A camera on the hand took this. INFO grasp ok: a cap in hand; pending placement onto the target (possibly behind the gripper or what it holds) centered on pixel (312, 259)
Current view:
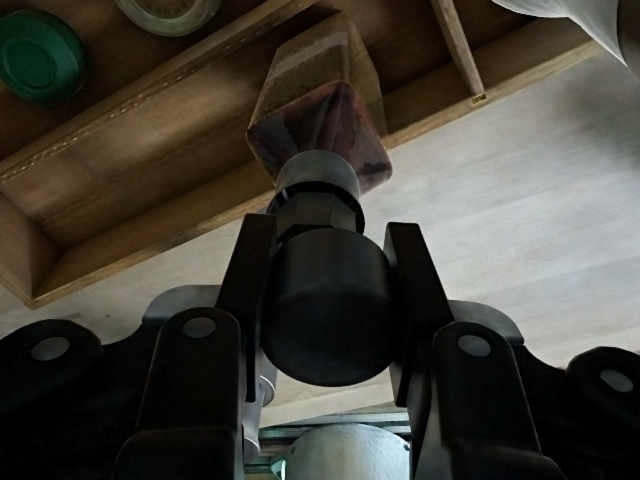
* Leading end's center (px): (330, 279)
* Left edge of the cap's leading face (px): (268, 276)
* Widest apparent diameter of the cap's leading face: 124 px
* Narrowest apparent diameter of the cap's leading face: 96 px
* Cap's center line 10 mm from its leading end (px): (330, 311)
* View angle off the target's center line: 39°
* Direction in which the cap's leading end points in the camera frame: [0.02, -0.57, 0.82]
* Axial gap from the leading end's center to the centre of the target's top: 12.8 mm
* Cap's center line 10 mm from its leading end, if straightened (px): (329, 312)
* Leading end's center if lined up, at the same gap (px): (310, 295)

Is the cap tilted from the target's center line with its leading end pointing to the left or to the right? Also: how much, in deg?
1° left

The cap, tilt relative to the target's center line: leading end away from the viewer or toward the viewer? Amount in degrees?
2° away

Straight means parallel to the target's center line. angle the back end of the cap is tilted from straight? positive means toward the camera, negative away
+2°

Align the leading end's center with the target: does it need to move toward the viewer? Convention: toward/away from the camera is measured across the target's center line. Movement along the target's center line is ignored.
No

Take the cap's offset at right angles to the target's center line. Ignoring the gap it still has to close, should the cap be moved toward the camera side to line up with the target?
No
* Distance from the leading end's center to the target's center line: 6.7 mm
